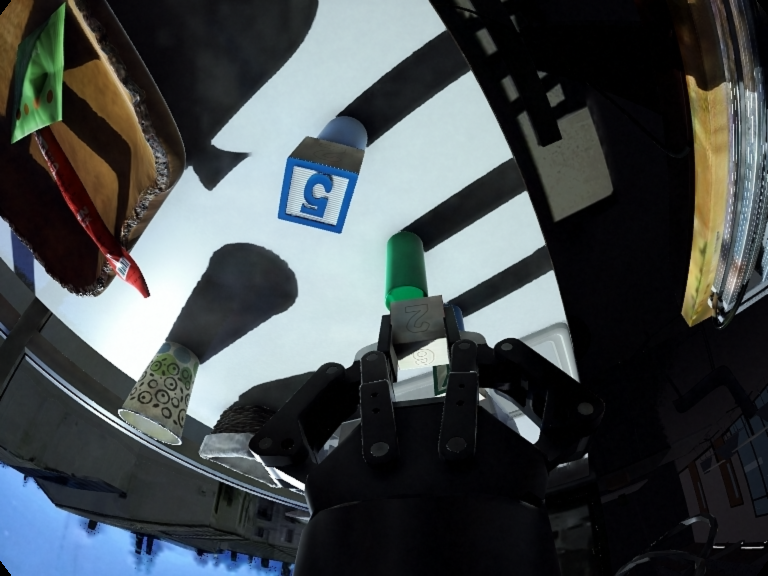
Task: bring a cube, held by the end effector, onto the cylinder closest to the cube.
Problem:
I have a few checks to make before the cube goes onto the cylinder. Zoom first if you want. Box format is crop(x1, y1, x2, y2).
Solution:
crop(350, 250, 480, 380)
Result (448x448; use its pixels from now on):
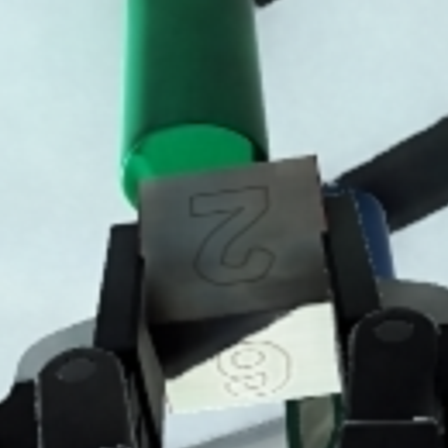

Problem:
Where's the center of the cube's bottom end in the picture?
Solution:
(236, 216)

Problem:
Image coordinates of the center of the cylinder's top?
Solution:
(196, 180)

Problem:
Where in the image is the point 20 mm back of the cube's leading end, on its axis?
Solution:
(245, 310)

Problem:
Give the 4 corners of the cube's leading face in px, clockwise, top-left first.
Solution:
(134, 176), (315, 149), (328, 252), (166, 275)

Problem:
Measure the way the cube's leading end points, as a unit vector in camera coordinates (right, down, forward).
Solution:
[-0.01, -0.73, 0.68]

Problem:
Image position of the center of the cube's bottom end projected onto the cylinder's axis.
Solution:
(197, 229)

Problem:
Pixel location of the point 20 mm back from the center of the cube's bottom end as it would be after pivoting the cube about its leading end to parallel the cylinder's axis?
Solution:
(241, 304)

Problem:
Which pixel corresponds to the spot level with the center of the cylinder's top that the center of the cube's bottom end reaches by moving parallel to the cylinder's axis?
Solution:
(233, 167)

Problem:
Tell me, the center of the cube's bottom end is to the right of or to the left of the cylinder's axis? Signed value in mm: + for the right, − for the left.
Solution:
7.0

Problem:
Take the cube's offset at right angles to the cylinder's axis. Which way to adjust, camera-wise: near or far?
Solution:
Far.

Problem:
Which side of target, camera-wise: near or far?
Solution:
Near.

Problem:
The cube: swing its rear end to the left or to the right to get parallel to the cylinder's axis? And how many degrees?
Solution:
2° left

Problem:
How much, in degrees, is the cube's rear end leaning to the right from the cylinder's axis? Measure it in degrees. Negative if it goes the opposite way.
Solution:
2

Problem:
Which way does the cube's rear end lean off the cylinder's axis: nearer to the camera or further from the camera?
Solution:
further

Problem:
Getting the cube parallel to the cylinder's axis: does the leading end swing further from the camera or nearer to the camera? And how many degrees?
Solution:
5° further
